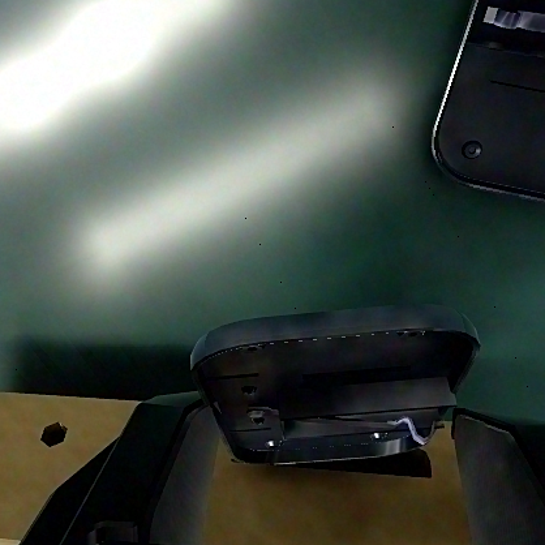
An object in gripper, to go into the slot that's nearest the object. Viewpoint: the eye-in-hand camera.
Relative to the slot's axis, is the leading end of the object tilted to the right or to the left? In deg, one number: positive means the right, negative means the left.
-1
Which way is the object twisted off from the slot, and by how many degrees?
Counterclockwise, 9°
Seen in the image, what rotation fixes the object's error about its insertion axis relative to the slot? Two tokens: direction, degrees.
clockwise 9
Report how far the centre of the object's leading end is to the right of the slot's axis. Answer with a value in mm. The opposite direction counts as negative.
-0.5
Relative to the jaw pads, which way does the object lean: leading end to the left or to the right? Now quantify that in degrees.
1° right
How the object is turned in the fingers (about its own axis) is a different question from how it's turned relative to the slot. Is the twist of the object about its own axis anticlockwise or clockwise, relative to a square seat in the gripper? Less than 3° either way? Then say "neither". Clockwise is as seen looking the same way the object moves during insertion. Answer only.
Anticlockwise
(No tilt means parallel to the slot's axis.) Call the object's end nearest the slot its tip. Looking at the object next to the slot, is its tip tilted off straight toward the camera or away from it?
Its tip is tilted off away from the camera.
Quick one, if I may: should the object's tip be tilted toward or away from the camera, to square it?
Toward
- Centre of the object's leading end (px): (326, 451)
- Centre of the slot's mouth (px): (329, 455)
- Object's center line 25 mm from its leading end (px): (328, 419)
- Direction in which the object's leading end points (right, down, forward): [0.13, 0.52, 0.84]
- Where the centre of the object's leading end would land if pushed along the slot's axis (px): (326, 454)
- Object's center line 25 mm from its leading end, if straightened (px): (326, 387)
